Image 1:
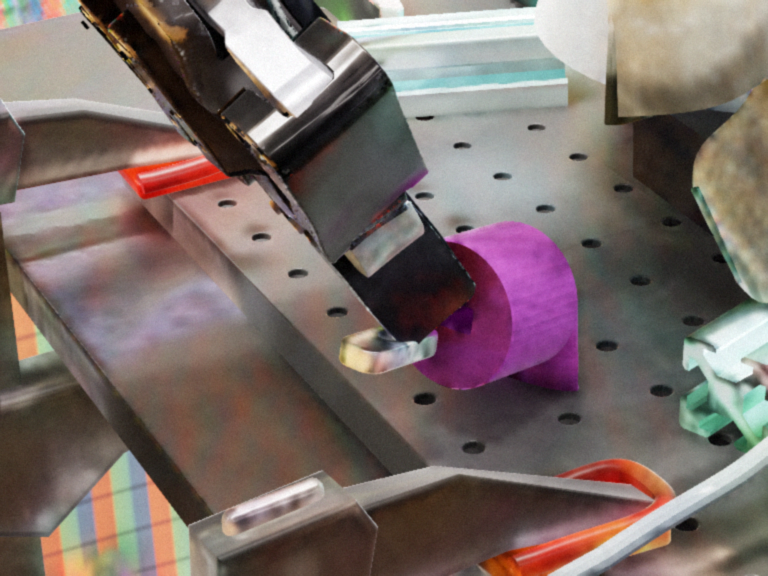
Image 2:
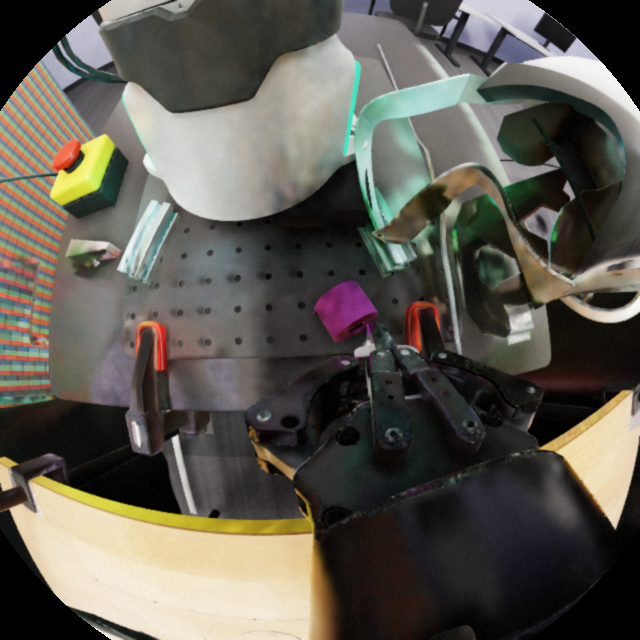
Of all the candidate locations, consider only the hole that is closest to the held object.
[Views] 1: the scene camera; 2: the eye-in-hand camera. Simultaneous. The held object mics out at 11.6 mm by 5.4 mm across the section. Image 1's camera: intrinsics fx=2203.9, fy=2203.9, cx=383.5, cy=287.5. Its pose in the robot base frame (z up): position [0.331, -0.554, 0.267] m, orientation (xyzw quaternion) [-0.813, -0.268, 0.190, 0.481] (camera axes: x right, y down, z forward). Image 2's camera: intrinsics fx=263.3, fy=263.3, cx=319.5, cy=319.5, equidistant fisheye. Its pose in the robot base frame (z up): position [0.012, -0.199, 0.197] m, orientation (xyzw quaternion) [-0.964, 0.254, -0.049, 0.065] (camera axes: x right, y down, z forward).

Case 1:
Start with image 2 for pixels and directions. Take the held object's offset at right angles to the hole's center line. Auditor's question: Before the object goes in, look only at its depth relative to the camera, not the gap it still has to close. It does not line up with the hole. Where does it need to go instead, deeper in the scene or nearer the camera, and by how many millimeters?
Nearer the camera, 2.6 mm
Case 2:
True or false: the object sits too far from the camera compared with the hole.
True
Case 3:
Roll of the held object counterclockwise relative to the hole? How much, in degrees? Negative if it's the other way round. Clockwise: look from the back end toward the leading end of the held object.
-2
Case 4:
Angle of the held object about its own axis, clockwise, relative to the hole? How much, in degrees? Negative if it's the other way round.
2
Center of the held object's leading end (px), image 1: [423, 335]
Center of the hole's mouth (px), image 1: [450, 315]
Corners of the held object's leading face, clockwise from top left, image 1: [408, 317], [442, 331], [439, 353], [405, 339]
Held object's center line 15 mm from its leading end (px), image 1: [383, 348]
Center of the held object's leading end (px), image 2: [365, 341]
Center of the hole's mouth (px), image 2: [356, 327]
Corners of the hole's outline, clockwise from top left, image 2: [349, 330], [365, 321], [363, 324], [348, 333]
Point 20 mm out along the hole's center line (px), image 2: [372, 352]
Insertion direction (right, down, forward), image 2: [-0.50, -0.81, 0.32]
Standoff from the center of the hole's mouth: 0.0106 m
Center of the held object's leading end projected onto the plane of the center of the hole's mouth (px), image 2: [357, 328]
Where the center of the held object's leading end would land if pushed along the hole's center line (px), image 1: [451, 326]
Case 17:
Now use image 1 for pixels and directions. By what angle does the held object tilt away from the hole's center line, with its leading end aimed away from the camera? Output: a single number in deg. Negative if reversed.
0
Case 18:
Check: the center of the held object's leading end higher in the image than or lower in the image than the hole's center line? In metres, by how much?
0.0025 m lower
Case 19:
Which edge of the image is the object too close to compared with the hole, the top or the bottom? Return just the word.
bottom
